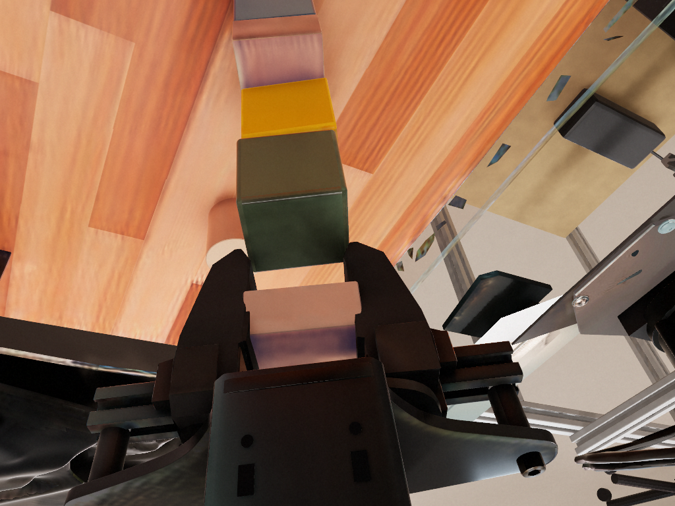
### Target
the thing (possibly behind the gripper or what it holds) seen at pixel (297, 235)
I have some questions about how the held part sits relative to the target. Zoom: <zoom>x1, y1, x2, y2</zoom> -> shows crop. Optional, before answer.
<zoom>90, 100, 410, 420</zoom>
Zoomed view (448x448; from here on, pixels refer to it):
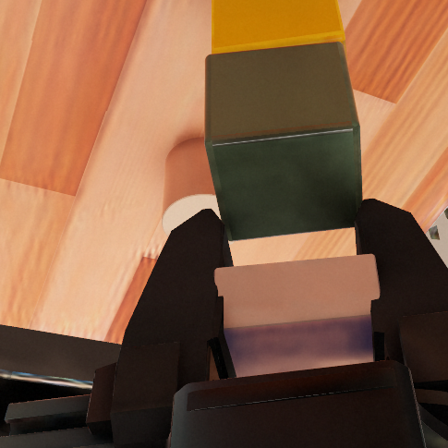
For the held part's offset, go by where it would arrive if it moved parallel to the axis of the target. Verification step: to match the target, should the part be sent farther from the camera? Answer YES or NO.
NO
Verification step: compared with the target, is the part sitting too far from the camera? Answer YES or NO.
YES
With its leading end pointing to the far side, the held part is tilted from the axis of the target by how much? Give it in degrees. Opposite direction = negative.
1
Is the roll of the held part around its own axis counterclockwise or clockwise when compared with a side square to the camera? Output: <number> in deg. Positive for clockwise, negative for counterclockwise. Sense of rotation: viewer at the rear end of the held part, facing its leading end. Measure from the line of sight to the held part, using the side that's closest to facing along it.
-1
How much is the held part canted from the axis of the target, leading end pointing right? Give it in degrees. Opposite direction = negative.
1
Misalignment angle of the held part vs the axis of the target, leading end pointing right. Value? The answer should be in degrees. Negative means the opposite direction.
1
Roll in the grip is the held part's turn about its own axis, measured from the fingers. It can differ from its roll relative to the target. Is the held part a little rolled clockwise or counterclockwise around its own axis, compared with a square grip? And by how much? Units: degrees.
1° clockwise
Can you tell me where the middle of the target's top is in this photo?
(289,189)
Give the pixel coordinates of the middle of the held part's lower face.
(299,306)
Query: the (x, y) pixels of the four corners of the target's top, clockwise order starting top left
(202,142), (362,125), (364,229), (225,245)
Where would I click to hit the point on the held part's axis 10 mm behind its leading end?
(302,348)
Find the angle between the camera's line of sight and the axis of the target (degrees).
44
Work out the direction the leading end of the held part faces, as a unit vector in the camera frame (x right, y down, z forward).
[-0.10, -0.71, 0.69]
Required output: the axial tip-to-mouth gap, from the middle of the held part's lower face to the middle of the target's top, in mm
19
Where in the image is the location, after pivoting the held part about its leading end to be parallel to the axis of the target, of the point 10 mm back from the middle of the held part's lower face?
(303,348)
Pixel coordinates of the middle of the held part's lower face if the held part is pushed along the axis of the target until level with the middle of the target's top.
(292,236)
